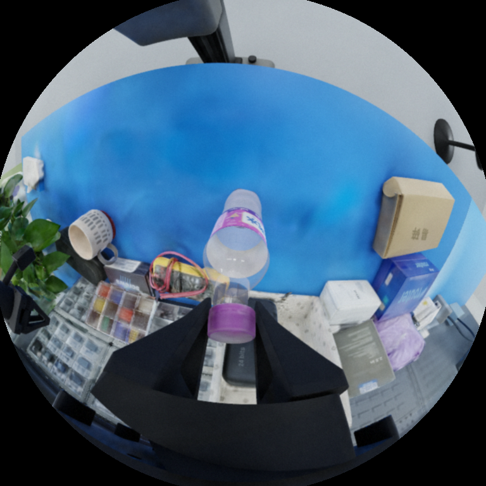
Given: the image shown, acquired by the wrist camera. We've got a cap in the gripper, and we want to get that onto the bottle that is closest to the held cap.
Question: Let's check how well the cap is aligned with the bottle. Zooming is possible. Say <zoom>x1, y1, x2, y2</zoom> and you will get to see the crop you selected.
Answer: <zoom>160, 280, 260, 380</zoom>
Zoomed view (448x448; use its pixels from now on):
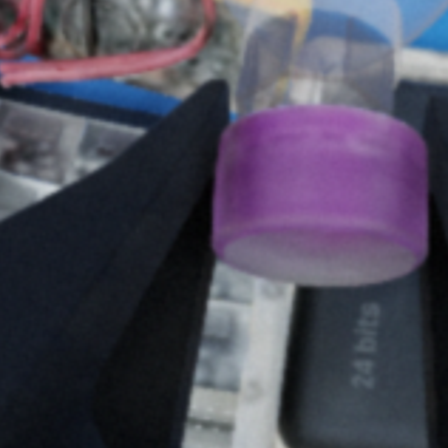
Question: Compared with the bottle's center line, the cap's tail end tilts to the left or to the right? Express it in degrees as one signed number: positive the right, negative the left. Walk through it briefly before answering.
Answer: Leading end at [322, 152]
10 mm back along its center line: [320, 215]
If it were straight, that would be at [316, 208]
The difference has a component of 4.7 px to the right
At about 7.3 px/mm, that's 4.7 / 7.3 = 0.6 mm
Its tail end leans asin(0.6 / 10) = 3° that way, so its leading end points to the left
Answer: 3
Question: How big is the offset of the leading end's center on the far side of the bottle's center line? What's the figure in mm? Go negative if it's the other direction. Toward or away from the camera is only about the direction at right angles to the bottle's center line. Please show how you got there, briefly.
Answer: Leading end at [322, 152], bottle at [312, 124]
Gap along the axis ≈ 5.2 mm
Pushed straight on, it lands at [325, 124]
Its miss has a component of 1.3 px nearer to the camera
Scale that way ≈ 4.02 px/mm
Offset = 1.3 / 4.02 = 0.3 mm
Answer: -0.3
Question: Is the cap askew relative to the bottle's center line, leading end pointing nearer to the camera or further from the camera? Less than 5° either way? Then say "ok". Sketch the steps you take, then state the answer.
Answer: If it were straight, the cap would be seen about 54° from end-on
It's seen about 65° from end-on
Its tail end leans 65 - 54 = 11° further from the camera, so its leading end points nearer to the camera
Answer: Nearer
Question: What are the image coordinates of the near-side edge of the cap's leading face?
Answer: [330, 103]
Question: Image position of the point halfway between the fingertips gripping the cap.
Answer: [327, 119]
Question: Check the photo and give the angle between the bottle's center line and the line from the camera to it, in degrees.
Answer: 52°
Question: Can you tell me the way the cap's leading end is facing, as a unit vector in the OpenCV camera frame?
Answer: [0.00, -0.66, 0.75]
